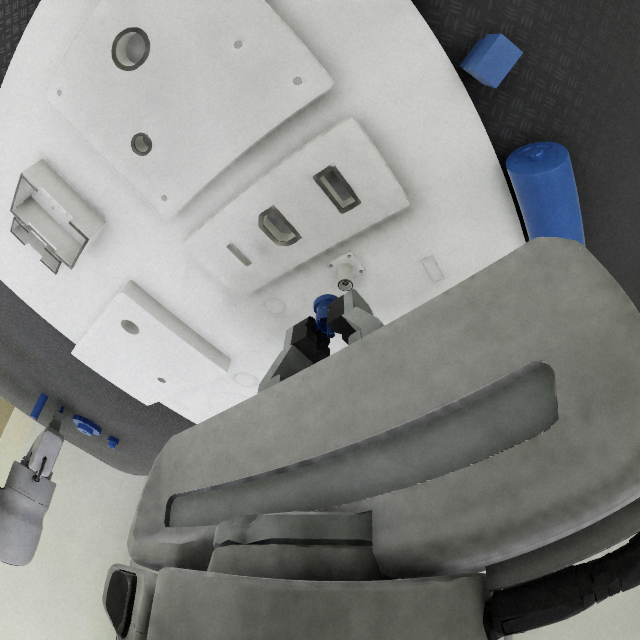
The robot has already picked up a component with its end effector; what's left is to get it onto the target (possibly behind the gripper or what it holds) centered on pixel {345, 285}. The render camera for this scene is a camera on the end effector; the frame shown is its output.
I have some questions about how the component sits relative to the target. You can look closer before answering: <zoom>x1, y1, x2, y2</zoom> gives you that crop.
<zoom>280, 260, 380, 360</zoom>
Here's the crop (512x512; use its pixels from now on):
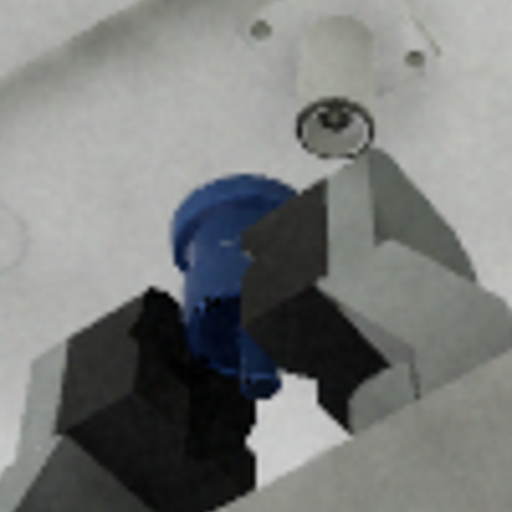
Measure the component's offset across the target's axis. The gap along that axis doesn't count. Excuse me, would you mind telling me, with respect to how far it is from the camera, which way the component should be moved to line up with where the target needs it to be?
Nearer the camera
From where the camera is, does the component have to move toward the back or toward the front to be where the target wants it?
front
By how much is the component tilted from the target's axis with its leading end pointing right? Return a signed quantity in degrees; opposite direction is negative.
-9
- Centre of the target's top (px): (335, 132)
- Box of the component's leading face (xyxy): [169, 171, 311, 275]
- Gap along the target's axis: 11 mm
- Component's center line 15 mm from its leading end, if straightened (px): (229, 333)
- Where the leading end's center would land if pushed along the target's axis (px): (247, 155)
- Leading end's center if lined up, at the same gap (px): (332, 201)
